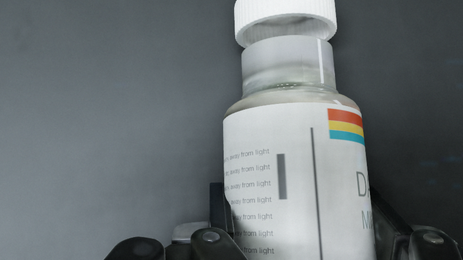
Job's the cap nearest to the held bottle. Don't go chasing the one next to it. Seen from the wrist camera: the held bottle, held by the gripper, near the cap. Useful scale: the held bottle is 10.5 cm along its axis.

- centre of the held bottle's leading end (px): (286, 54)
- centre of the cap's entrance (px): (285, 35)
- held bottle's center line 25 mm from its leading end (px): (289, 116)
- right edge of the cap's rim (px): (330, 31)
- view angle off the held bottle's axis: 68°
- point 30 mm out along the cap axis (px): (289, 108)
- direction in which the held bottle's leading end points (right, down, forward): [-0.01, -0.96, 0.26]
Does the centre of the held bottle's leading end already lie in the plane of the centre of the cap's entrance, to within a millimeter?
no
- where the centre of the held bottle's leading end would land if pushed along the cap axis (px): (284, 33)
